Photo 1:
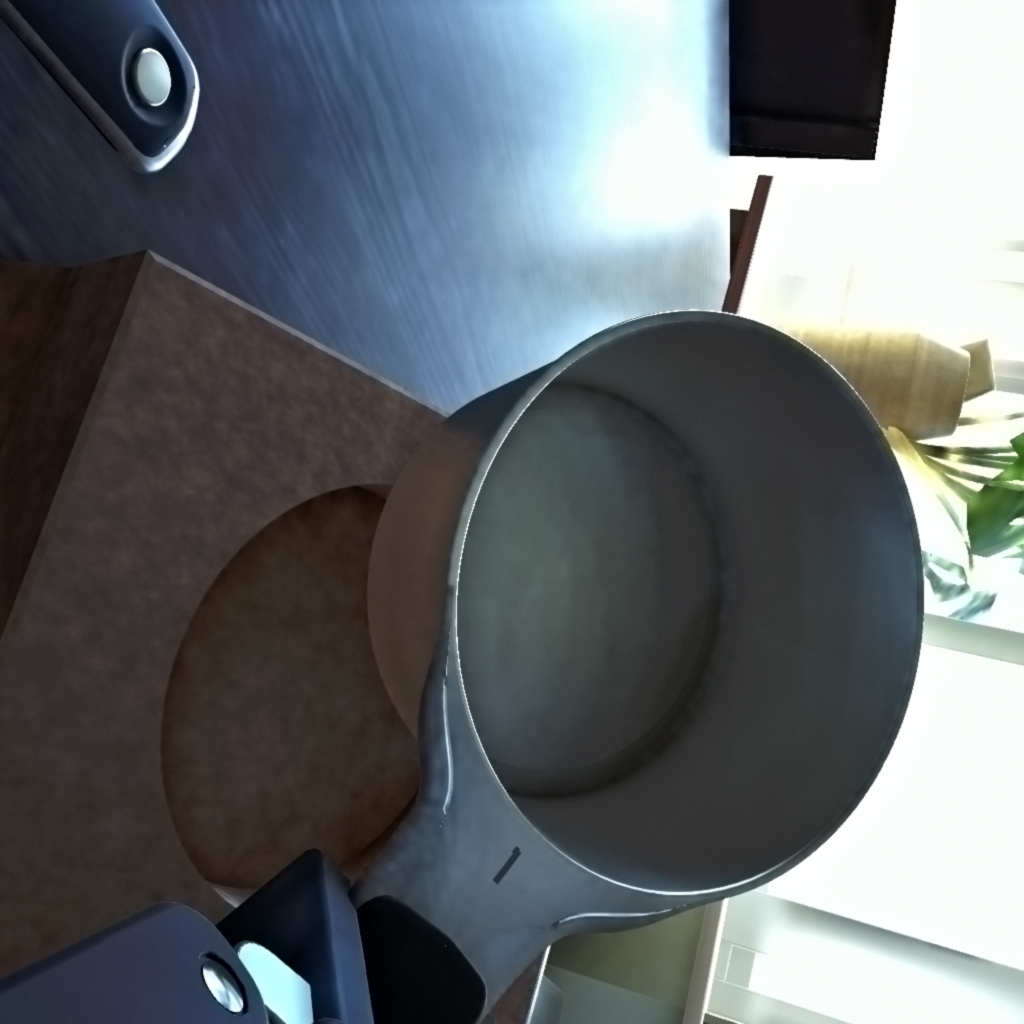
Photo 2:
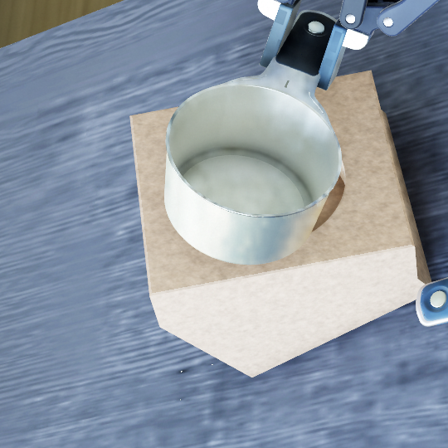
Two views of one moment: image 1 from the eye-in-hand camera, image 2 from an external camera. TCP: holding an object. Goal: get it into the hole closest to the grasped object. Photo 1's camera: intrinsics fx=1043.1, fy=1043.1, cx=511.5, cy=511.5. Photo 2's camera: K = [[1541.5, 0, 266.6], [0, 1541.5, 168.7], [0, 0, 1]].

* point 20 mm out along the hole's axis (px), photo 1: (439, 728)
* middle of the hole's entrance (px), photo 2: (268, 182)
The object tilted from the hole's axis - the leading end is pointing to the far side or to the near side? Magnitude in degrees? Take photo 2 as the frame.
0°
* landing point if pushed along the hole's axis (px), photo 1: (475, 573)
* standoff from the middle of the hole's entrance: 25 mm
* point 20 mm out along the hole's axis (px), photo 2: (263, 159)
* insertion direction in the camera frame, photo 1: [-0.69, -0.07, 0.72]
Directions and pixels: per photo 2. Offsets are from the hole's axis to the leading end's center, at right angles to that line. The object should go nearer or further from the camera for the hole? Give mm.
Further, 30 mm.
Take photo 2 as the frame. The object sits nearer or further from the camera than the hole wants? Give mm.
Nearer, 30 mm.
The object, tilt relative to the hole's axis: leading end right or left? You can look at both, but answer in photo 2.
left
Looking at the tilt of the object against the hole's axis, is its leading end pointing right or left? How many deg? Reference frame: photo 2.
left, 17°
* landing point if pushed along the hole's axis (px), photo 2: (246, 233)
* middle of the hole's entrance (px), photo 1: (371, 704)
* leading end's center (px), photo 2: (240, 205)
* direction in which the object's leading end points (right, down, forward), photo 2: [-0.17, 0.65, 0.74]
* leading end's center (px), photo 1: (563, 588)
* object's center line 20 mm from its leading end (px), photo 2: (246, 180)
